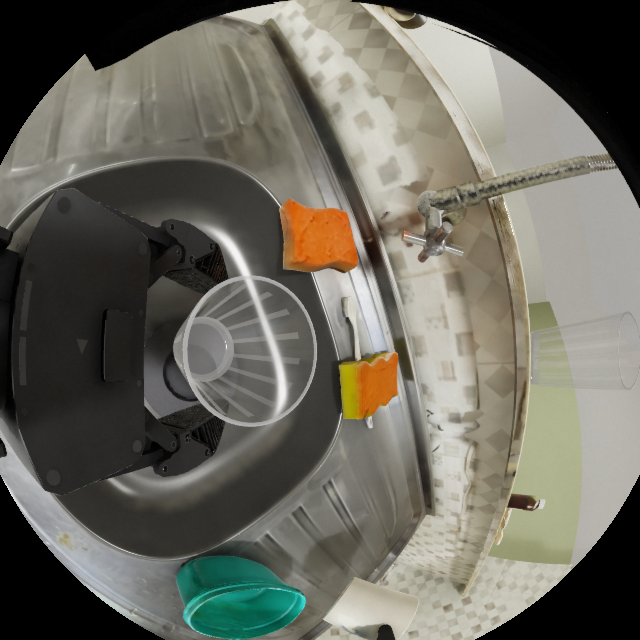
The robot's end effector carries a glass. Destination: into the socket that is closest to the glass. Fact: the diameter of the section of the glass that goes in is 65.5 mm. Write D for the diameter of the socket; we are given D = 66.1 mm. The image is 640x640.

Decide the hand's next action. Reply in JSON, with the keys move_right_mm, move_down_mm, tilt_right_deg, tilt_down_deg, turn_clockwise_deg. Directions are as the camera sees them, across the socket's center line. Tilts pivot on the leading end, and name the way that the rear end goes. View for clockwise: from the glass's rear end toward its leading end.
{"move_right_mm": -6.0, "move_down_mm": 28.4, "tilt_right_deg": -1, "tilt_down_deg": 0, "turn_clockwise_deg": 0}
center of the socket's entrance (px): [190, 373]
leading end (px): [201, 349]
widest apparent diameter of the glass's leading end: 58 px
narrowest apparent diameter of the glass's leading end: 53 px
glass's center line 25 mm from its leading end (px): [208, 349]
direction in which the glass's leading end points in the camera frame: [-0.68, 0.09, 0.73]
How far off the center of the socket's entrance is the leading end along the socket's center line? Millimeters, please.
Unclear when looking along the axis: about 16 to 46 mm. A side view would help.
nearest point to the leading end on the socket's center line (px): [196, 376]
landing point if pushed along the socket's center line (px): [195, 348]
